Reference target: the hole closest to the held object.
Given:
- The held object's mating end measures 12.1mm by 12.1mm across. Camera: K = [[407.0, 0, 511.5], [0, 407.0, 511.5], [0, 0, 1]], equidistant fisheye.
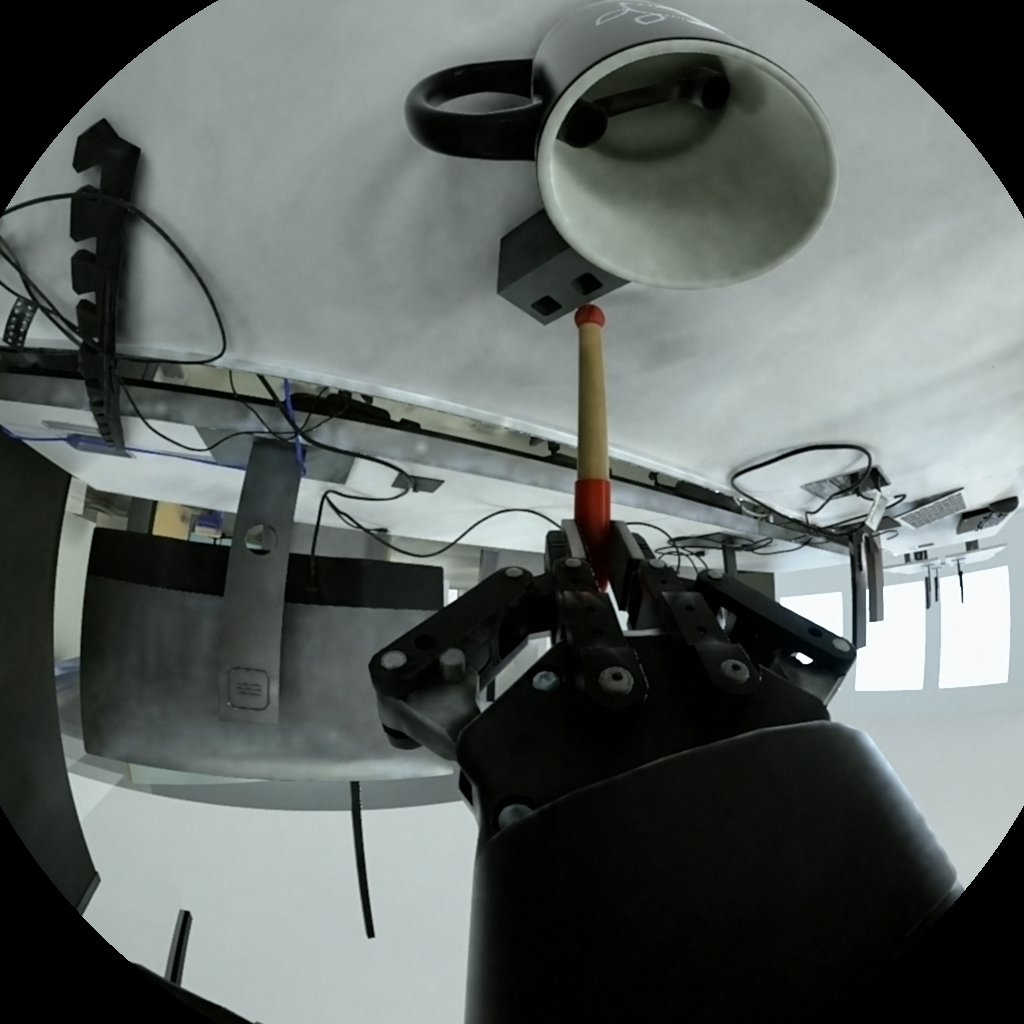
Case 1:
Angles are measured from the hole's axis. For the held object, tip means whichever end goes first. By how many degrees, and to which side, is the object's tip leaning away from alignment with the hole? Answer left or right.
2 degrees, right
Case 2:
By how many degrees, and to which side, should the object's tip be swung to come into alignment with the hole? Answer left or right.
2 degrees, left
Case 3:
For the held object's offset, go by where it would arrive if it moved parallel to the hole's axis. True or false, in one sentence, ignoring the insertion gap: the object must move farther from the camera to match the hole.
False, it must not move farther from the camera.
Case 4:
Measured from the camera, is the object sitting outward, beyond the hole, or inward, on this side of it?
Outward
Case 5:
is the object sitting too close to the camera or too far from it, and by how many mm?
too far from the camera, 7.5 mm
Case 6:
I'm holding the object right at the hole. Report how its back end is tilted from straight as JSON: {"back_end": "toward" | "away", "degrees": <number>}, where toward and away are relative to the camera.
{"back_end": "away", "degrees": 7}
